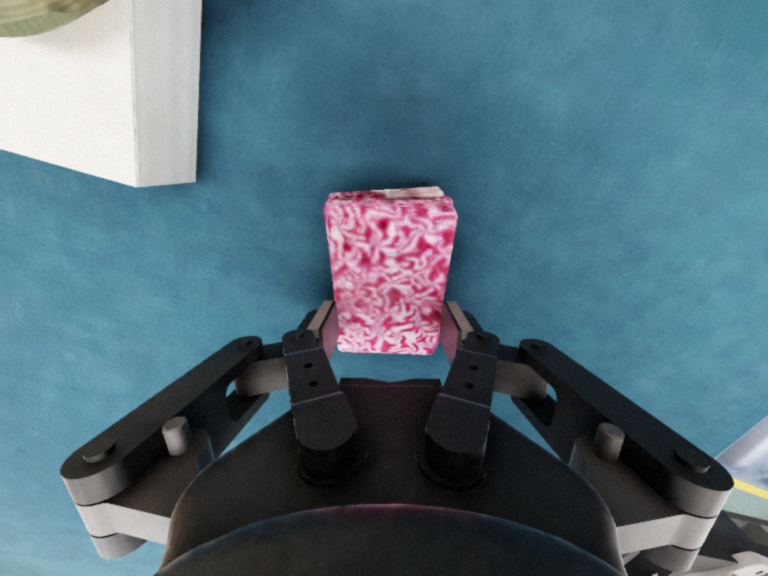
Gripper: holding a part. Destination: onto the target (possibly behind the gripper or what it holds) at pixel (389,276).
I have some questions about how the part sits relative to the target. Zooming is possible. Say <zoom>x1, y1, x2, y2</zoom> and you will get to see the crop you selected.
<zoom>260, 120, 530, 390</zoom>
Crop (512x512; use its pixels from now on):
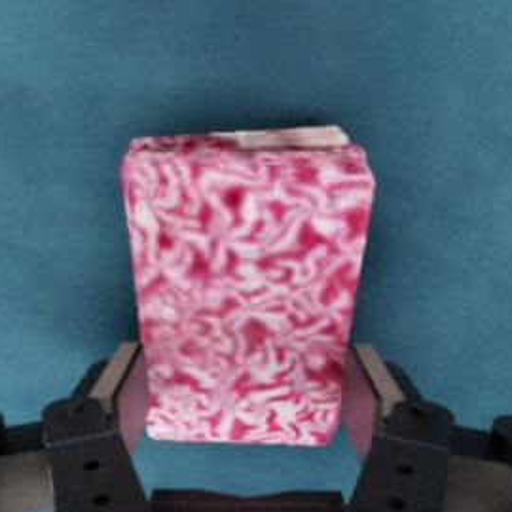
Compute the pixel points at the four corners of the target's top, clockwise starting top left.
(129, 143), (355, 135), (339, 420), (159, 425)
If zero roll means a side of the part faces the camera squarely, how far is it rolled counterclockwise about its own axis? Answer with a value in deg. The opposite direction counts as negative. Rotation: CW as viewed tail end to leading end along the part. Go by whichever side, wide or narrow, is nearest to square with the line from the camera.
1
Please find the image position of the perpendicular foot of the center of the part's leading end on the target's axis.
(246, 307)
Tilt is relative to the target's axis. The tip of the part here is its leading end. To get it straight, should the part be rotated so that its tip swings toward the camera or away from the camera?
Away from the camera
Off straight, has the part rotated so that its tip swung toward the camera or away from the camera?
Toward the camera
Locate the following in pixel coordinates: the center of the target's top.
(246, 297)
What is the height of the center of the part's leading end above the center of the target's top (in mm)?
8
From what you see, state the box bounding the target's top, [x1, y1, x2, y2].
[129, 135, 355, 425]
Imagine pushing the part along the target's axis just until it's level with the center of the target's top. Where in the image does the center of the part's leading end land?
(245, 298)
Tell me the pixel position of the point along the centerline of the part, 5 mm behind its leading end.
(246, 318)
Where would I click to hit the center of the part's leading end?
(246, 308)
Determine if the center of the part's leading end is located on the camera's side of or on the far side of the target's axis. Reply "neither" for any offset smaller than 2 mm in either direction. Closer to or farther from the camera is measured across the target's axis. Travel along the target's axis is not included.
neither
